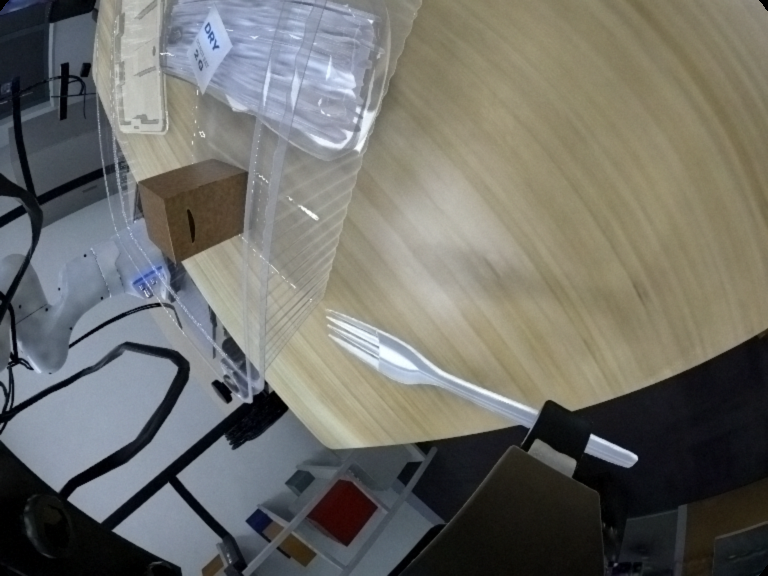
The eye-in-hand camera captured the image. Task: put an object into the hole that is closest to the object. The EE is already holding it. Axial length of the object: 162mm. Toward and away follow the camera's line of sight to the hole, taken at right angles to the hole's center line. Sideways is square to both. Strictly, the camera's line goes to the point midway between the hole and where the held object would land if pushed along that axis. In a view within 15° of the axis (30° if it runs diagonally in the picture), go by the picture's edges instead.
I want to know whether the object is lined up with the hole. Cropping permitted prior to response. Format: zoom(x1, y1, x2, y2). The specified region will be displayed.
zoom(90, 50, 550, 510)
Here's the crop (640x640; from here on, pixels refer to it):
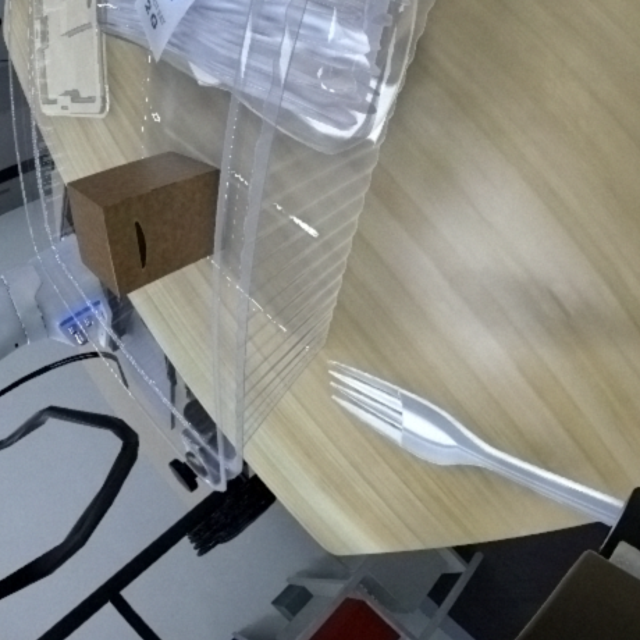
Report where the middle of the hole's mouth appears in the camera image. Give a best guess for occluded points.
(142, 244)
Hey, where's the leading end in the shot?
(329, 377)
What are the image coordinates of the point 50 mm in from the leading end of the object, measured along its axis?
(436, 433)
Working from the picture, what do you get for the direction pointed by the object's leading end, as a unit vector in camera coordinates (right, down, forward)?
[-0.79, -0.31, 0.52]
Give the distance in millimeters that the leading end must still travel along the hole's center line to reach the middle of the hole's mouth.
126.1 mm
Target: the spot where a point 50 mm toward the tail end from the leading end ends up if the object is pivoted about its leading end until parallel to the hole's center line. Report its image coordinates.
(440, 444)
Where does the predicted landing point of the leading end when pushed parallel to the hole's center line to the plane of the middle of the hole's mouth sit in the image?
(158, 262)
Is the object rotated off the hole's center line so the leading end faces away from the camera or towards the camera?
away
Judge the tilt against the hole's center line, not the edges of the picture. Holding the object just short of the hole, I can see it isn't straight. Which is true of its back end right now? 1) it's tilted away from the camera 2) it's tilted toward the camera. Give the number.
2
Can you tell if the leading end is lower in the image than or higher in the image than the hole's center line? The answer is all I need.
lower
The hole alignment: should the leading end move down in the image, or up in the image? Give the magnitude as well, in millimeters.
up, 2.9 mm
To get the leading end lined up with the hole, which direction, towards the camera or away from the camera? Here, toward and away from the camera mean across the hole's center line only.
towards
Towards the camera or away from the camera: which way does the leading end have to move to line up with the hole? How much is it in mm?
towards, 16.4 mm
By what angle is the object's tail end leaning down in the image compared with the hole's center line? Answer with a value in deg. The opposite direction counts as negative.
-3.2
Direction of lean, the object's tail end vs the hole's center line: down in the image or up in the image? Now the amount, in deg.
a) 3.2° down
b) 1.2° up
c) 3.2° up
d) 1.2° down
c
